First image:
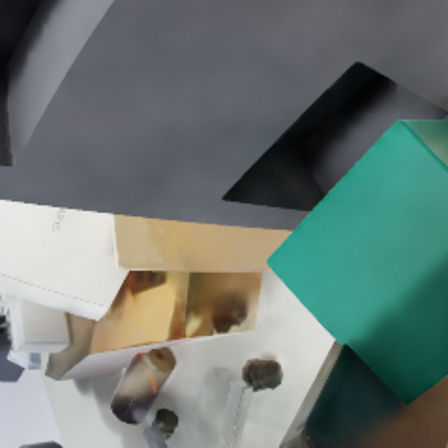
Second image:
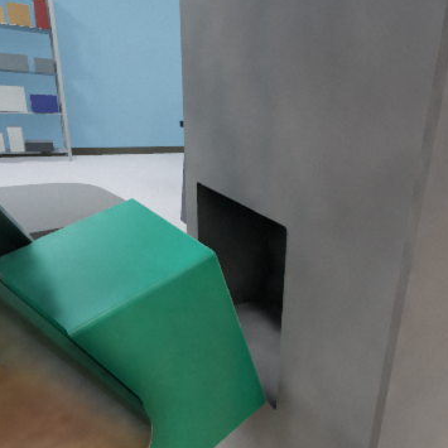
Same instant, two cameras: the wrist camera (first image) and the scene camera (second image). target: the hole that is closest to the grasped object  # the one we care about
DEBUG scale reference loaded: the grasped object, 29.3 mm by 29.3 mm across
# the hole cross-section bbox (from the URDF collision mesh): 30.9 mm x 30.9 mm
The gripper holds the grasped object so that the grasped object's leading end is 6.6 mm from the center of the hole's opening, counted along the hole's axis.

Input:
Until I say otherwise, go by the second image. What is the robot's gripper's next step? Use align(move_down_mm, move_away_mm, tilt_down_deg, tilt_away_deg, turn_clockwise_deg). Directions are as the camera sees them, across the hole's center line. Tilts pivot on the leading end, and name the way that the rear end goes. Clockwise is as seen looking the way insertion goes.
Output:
align(-0.1, 0.3, -18, -5, -1)
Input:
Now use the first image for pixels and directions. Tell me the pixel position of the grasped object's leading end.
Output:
(363, 182)
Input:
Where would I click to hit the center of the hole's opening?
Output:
(343, 152)
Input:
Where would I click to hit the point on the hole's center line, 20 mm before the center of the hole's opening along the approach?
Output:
(404, 252)
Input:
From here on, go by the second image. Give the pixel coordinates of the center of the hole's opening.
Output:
(231, 284)
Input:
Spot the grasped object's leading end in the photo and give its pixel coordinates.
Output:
(197, 293)
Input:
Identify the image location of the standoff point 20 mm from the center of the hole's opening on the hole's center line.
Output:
(110, 315)
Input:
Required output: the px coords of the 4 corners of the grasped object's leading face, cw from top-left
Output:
(133, 196), (216, 250), (268, 402), (186, 317)
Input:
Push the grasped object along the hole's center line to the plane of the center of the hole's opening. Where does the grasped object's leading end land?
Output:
(232, 284)
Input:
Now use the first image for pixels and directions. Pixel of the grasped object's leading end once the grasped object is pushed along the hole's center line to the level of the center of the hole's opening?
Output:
(344, 151)
